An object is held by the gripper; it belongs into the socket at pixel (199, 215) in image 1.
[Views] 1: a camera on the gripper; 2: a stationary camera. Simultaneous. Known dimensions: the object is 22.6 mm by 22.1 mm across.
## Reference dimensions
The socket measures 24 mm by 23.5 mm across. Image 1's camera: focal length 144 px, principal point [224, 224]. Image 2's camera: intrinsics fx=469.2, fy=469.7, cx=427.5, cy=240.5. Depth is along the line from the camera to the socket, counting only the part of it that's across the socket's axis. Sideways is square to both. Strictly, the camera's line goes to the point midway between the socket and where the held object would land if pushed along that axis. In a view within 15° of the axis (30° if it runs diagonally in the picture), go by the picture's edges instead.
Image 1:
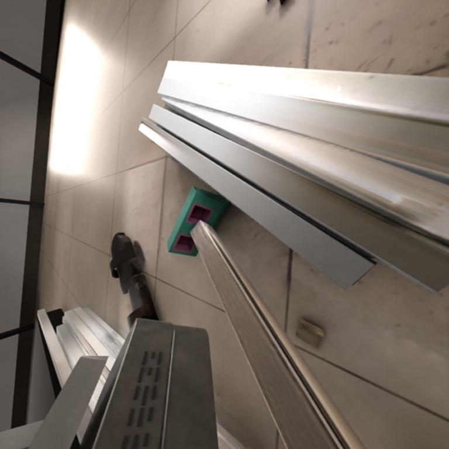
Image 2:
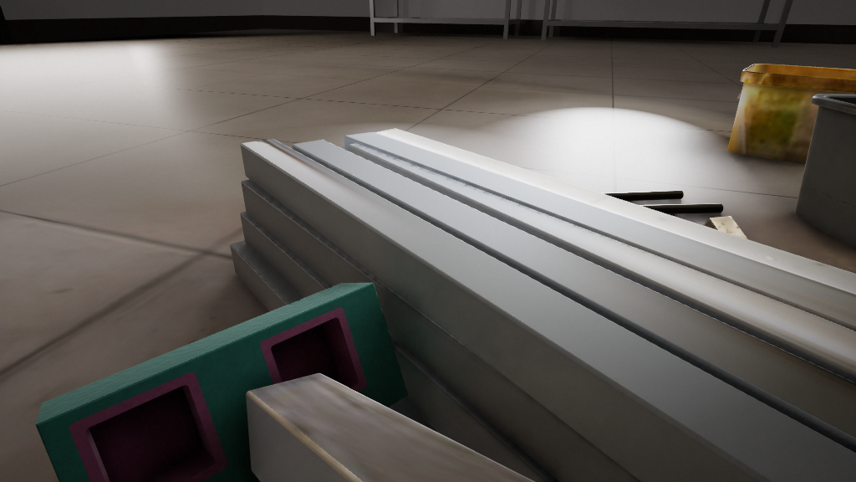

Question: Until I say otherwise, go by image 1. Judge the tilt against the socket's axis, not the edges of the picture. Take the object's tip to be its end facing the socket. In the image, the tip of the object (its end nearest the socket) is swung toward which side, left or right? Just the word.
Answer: left

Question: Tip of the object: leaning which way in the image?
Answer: Left

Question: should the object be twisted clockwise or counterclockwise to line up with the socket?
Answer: counterclockwise

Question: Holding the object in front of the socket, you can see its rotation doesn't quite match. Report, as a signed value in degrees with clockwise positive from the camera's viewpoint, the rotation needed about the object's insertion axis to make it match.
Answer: -13 degrees

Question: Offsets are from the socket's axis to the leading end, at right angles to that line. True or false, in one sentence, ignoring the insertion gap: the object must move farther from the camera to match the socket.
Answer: False, it must not move farther from the camera.

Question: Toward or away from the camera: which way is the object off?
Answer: Away from the camera

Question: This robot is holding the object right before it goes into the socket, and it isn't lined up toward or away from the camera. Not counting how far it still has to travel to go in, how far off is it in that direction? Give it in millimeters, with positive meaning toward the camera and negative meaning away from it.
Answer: -16.3 mm

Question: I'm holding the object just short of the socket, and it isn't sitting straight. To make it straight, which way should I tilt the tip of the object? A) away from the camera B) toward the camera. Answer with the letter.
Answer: A
